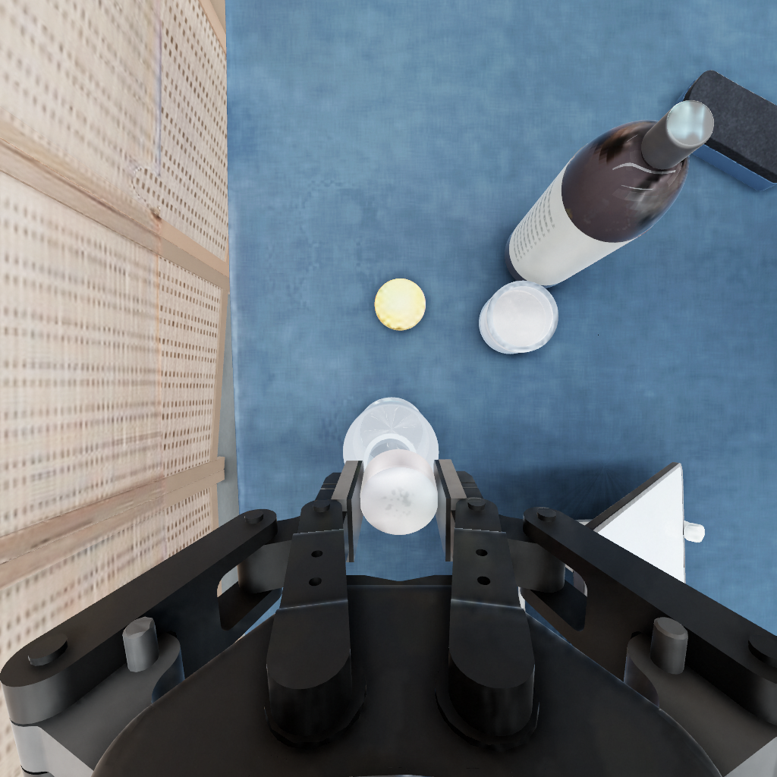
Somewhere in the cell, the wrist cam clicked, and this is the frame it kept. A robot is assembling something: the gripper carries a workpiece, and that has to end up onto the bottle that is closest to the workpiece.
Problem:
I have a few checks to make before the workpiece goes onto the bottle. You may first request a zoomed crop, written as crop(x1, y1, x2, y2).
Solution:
crop(300, 380, 450, 530)
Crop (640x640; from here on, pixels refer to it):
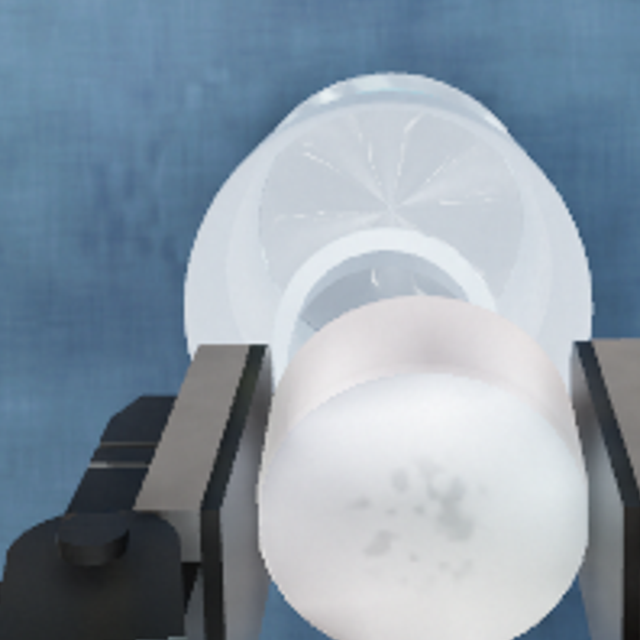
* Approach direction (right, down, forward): [0.01, -0.02, 1.00]
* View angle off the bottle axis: 12°
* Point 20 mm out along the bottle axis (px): (385,378)
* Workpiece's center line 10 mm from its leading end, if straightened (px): (422,465)

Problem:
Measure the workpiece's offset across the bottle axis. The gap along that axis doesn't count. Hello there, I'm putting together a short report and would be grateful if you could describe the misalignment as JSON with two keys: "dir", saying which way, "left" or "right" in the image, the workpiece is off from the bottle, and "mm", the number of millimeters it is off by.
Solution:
{"dir": "right", "mm": 3.8}

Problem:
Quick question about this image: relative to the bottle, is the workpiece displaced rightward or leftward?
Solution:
It's displaced rightward.
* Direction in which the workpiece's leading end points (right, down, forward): [0.01, -0.28, 0.96]
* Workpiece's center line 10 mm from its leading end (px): (422,492)
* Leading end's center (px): (421,436)

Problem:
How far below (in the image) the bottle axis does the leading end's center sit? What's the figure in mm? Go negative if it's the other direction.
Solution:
-3.6

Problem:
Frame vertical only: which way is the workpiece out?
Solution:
Toward the top
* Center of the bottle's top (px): (386,343)

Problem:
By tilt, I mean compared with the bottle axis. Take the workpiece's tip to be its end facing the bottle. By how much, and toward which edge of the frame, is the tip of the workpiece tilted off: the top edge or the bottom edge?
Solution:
15° toward the top edge

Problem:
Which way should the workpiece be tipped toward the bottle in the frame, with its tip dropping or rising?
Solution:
dropping
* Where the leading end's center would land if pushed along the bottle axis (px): (414,316)
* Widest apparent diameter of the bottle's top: 232 px
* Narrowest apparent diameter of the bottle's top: 226 px
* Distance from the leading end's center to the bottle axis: 5.3 mm
